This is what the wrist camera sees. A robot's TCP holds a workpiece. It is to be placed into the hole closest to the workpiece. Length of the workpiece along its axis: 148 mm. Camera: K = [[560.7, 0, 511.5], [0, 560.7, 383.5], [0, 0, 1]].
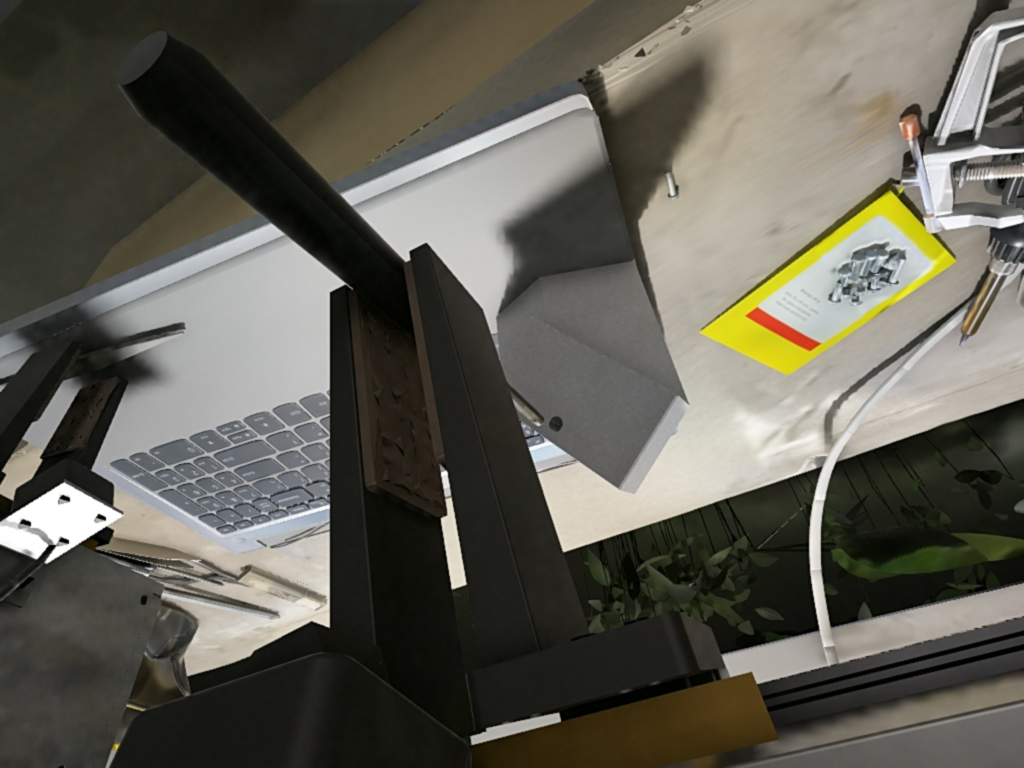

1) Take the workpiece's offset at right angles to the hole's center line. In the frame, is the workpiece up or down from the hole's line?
It's down from the line in the frame.
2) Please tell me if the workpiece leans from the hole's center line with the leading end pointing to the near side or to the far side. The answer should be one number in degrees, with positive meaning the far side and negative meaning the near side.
+2
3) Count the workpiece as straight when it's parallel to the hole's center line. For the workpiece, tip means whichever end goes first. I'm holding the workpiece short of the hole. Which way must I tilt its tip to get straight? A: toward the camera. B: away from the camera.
A
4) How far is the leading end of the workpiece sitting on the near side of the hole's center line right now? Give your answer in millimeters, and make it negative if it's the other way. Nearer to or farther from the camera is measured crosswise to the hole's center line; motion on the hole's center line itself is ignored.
+6.7
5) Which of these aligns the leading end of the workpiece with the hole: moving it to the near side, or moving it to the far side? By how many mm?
Far side, 6.7 mm
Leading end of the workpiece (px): [543, 424]
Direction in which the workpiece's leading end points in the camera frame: [0.39, 0.38, 0.84]
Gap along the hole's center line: 21.1 mm
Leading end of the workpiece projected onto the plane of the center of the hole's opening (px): [568, 434]
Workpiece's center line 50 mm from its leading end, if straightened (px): [461, 389]
